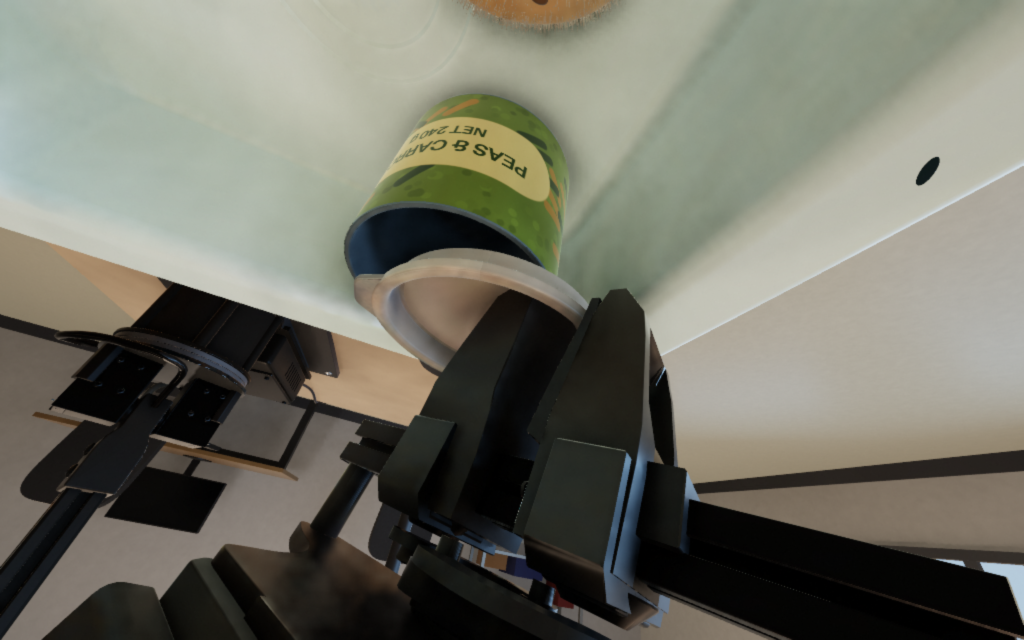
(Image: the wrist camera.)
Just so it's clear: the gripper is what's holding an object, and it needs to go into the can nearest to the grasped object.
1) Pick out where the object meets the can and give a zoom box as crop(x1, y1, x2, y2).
crop(200, 0, 780, 580)
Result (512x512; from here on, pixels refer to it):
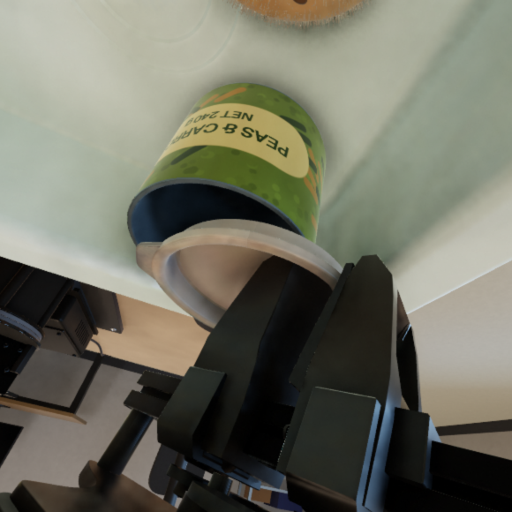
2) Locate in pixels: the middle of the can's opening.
[220, 256]
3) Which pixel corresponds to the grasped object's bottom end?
[261, 282]
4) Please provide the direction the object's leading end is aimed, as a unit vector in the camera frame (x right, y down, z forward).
[0.23, -0.82, 0.53]
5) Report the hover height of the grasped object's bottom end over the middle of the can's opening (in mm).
7.0 mm
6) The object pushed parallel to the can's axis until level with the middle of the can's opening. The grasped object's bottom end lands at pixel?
[265, 265]
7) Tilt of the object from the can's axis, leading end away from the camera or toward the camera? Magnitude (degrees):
toward, 2°
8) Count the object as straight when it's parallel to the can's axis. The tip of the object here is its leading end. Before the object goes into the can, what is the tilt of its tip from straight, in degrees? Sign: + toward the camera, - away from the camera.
+2°
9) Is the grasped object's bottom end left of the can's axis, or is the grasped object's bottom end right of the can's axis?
right
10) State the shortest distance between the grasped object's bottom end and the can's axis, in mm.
15.8 mm
